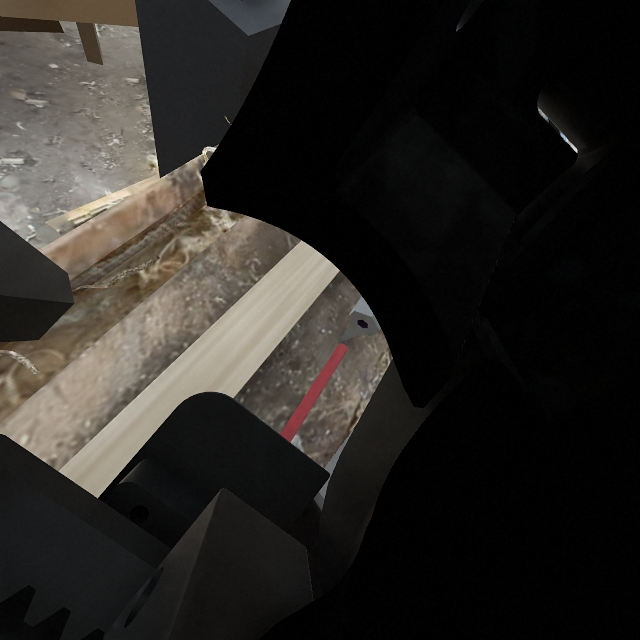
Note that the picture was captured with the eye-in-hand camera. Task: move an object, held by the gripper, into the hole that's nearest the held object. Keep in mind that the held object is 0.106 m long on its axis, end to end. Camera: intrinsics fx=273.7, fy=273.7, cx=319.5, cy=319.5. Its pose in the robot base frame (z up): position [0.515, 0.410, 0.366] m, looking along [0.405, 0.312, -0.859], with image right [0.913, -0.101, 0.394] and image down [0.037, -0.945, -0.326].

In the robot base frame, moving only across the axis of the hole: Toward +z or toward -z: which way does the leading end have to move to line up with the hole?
-z
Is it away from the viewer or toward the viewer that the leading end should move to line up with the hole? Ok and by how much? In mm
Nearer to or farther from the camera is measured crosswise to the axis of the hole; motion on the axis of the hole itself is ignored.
away, 3.6 mm
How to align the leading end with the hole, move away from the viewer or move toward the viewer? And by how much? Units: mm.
away, 3.6 mm
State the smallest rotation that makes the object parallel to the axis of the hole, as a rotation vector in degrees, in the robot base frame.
[0, 0, -1]
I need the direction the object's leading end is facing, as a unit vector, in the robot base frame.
[0.65, 0.76, -0.01]
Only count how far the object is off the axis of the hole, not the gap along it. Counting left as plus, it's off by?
2.0 mm
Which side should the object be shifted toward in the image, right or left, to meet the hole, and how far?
Right, 2.0 mm
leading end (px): (343, 346)
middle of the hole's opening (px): (362, 324)
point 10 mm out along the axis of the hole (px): (354, 336)
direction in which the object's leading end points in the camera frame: [0.51, -0.69, 0.51]
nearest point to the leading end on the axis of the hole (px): (344, 351)
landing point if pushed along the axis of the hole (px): (361, 319)
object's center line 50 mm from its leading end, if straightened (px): (289, 428)
